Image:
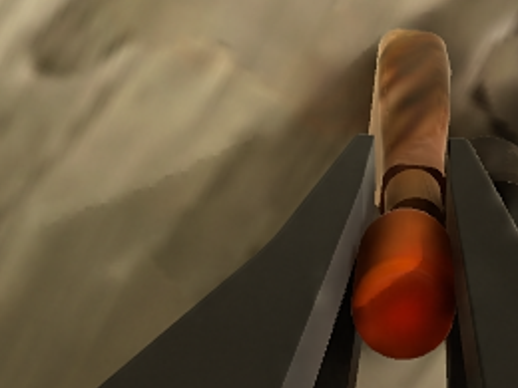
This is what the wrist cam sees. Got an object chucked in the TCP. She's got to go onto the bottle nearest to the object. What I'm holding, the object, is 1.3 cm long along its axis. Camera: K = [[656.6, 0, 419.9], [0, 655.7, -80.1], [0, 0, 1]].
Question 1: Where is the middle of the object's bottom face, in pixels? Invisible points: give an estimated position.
(406, 251)

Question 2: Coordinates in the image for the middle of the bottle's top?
(414, 226)

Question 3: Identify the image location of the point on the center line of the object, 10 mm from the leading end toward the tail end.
(403, 295)

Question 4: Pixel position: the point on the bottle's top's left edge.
(383, 229)

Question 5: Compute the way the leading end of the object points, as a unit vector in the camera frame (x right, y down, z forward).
[0.00, -0.02, 1.00]

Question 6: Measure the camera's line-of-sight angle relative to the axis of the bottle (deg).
30°

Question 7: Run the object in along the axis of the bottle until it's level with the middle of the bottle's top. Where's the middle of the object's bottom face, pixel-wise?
(404, 206)

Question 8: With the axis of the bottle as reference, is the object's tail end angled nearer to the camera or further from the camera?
nearer

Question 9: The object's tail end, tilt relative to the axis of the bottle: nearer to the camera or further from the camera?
nearer

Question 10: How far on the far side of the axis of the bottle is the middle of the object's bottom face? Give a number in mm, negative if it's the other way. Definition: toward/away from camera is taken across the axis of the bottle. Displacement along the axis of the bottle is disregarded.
-3.3

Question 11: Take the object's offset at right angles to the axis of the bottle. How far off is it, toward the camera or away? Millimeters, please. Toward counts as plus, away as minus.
+3.3 mm
